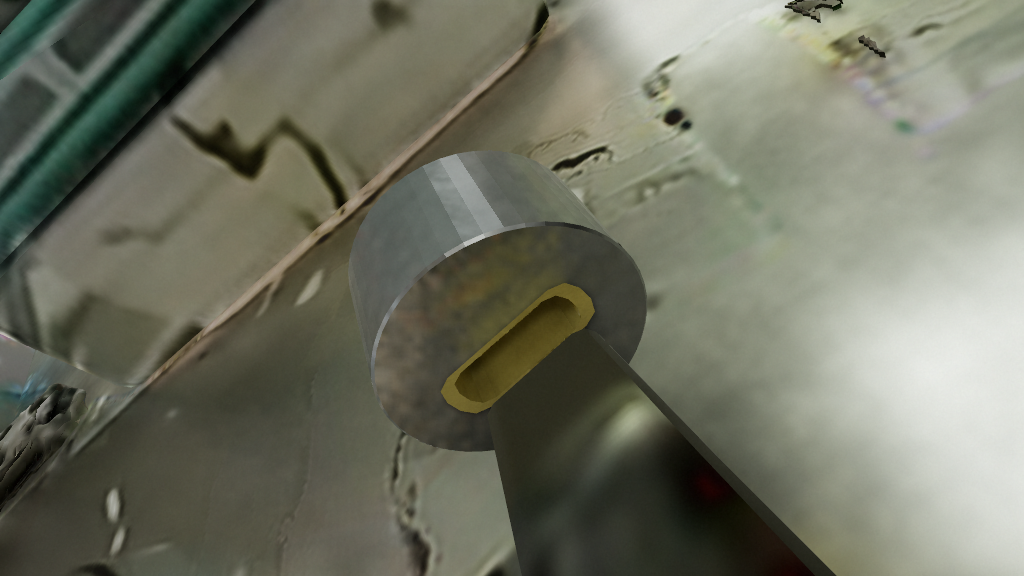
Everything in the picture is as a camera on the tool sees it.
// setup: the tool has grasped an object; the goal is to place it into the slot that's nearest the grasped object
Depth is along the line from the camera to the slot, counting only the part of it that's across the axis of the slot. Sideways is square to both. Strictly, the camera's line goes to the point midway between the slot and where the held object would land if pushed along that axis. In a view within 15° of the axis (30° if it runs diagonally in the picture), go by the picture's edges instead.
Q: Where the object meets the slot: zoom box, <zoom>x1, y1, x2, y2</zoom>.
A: <zoom>320, 116, 780, 576</zoom>
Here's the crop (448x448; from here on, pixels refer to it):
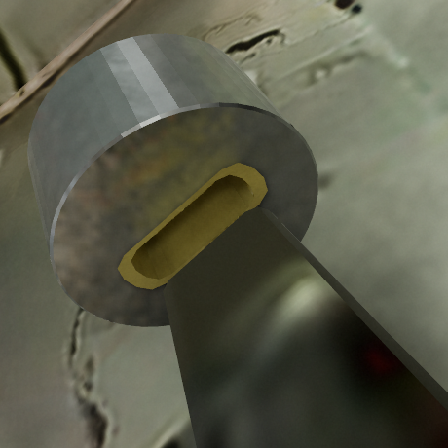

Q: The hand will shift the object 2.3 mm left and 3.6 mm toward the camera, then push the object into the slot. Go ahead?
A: No. That move goes the wrong way. Tilt the object's back end 9° away from the camera, pivoting on its leading end. Move the object 2.3 mm left and 3.6 mm away from the camera. Then slide it straight in.

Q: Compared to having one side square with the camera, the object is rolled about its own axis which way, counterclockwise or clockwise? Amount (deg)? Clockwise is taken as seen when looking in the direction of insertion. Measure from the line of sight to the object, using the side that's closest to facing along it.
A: counterclockwise, 18°
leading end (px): (222, 260)
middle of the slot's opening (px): (193, 229)
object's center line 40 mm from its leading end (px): (306, 420)
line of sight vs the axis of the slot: 46°
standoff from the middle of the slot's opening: 15.0 mm
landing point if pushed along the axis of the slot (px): (196, 214)
